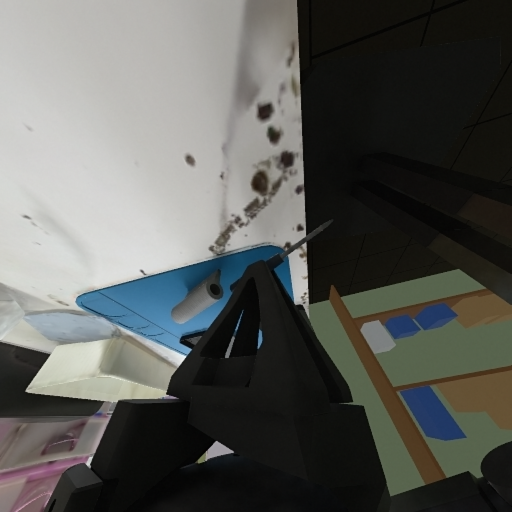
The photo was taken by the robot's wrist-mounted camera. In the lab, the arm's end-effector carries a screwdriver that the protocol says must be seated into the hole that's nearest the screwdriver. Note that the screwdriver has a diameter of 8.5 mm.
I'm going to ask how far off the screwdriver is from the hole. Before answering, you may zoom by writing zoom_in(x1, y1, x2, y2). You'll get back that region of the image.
zoom_in(170, 230, 270, 330)
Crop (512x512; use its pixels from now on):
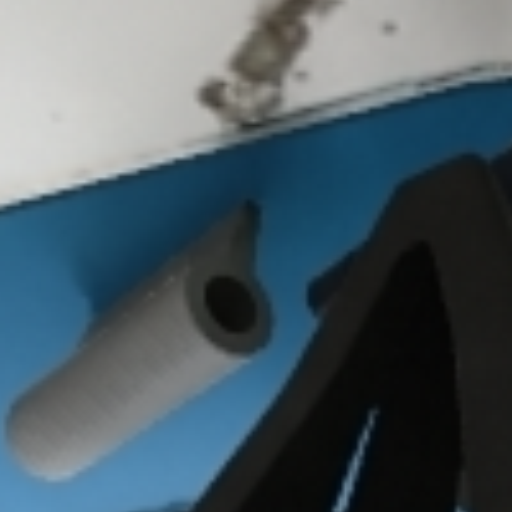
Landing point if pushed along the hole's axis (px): [285, 329]
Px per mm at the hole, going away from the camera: 4.6

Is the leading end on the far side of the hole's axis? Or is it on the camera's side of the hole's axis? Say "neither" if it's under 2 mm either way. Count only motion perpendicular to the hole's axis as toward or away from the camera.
Far side

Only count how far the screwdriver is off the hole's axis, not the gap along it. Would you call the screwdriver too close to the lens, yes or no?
No
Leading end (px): [321, 305]

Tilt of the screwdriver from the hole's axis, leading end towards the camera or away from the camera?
Towards

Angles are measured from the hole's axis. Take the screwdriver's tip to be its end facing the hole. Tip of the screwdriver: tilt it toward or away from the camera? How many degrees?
Away, 4.7°
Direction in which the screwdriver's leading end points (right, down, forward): [-0.77, 0.55, 0.31]
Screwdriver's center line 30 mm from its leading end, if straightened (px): [470, 206]
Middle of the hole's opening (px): [231, 303]
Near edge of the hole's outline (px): [211, 316]

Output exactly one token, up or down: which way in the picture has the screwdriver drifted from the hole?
down

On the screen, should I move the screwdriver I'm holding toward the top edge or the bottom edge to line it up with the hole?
top
